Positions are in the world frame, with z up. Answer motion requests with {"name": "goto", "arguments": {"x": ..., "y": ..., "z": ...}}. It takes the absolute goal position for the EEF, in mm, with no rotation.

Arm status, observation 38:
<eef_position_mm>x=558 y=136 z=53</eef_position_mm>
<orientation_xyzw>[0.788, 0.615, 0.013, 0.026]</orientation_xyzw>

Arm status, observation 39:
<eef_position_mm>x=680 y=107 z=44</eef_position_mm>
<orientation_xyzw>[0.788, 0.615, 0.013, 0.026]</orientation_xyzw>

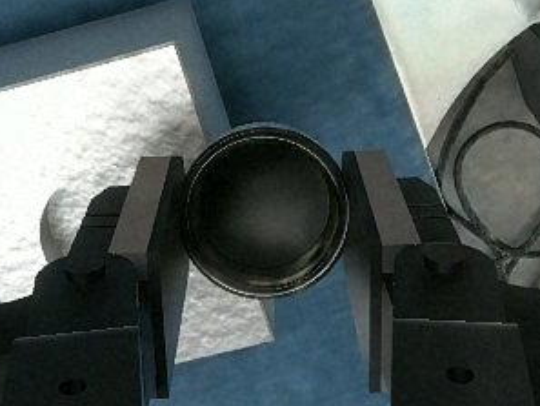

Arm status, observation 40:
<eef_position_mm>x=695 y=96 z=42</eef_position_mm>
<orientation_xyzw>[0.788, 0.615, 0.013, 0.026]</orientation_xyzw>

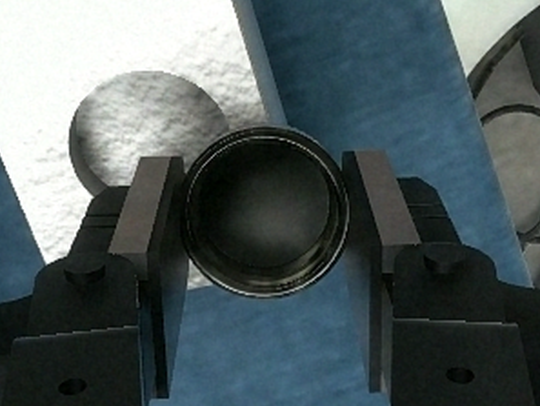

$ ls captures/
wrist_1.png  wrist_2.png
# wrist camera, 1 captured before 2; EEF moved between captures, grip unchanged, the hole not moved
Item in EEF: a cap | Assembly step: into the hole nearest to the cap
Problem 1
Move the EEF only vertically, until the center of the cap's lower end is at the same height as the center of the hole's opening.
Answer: {"name": "goto", "arguments": {"x": 695, "y": 96, "z": 36}}

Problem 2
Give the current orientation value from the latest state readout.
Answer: [0.788, 0.615, 0.013, 0.026]
